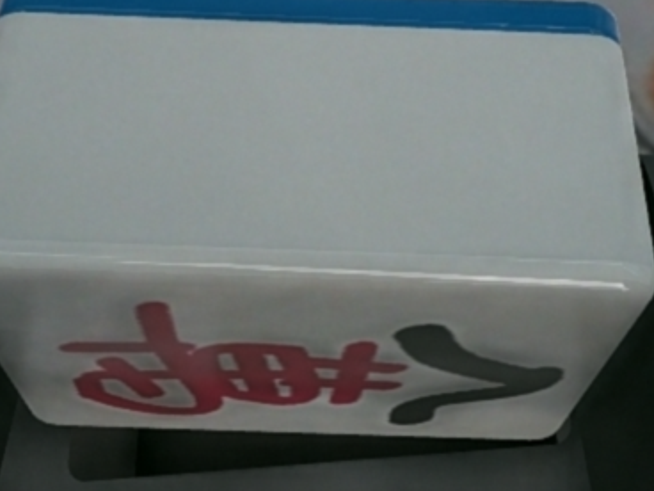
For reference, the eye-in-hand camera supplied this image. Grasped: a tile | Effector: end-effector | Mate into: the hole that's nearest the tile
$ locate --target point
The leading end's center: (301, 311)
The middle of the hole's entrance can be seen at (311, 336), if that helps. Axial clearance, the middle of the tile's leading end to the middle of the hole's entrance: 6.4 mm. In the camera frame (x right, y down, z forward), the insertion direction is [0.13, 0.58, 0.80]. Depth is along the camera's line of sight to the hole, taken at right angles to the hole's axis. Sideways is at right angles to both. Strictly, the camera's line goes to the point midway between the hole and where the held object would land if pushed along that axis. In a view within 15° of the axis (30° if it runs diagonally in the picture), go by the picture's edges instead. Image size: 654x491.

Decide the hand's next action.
Tilt the tile's back end 8.8° left and 4.9° to the far side, pivoting on its leading end. Roll it 3.4° counterclockwise, as seen from its back end. Then slide it straight in.

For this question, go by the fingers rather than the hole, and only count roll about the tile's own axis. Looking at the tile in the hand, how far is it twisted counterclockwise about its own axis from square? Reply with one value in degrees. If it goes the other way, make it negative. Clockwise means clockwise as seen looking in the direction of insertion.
-1.0

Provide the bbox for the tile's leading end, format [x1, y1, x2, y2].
[35, 193, 554, 445]

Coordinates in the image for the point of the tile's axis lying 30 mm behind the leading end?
(305, 135)

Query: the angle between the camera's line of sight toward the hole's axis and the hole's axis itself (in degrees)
23.3°

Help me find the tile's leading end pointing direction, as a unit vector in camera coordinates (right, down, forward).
[-0.04, 0.57, 0.82]

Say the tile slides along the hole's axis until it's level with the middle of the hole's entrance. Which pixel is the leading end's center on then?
(313, 338)

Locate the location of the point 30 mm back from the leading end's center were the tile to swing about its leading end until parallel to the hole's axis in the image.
(224, 130)

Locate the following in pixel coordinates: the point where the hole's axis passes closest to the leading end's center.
(300, 309)

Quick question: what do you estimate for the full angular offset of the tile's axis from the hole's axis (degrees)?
10.1°
